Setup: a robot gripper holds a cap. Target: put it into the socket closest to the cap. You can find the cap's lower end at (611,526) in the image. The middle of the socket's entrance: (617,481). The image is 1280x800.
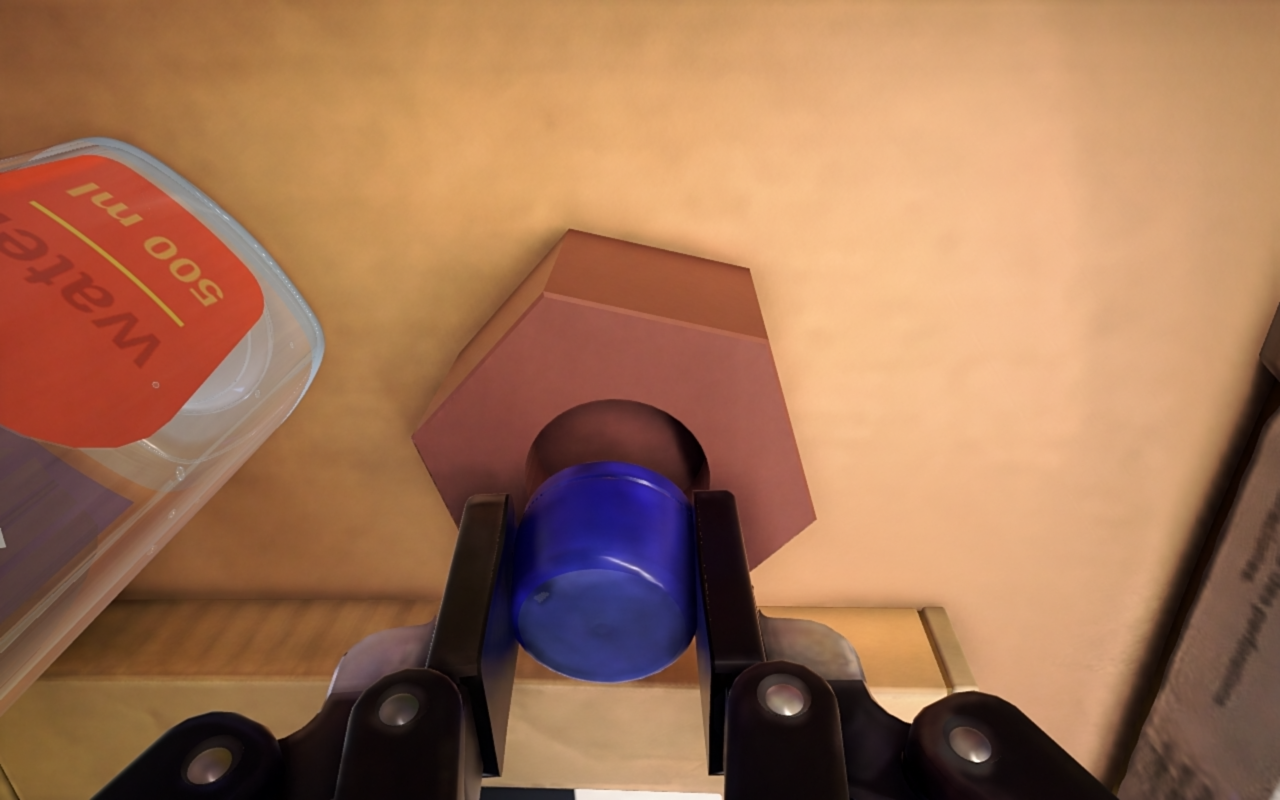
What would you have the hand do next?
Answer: Swing the cap's tail end 6° toward the camera, pivoting on its leading end. Move the cap 6 mm toward the camera. Then push it straight in.
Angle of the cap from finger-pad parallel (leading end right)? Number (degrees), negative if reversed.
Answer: +3
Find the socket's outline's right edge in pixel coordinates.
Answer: (709,491)
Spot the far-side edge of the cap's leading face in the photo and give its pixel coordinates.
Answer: (604,587)
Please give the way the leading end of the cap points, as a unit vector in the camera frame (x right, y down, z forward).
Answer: [0.03, -0.56, 0.83]
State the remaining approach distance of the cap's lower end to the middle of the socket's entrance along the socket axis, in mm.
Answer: 5 mm
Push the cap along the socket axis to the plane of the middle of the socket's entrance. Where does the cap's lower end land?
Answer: (613,509)
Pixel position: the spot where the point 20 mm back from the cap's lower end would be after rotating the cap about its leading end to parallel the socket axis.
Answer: (602,608)
